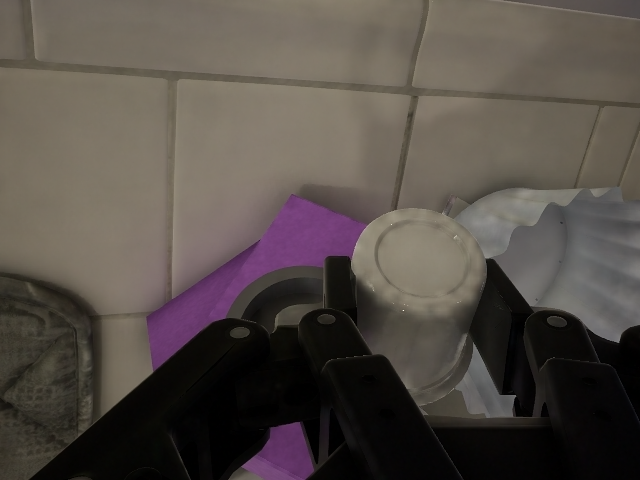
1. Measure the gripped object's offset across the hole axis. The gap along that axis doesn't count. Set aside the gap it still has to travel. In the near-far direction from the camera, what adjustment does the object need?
Move it farther from the camera.

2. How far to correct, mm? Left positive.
30 mm

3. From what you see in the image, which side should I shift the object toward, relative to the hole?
The left

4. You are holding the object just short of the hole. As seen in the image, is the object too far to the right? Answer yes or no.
Yes
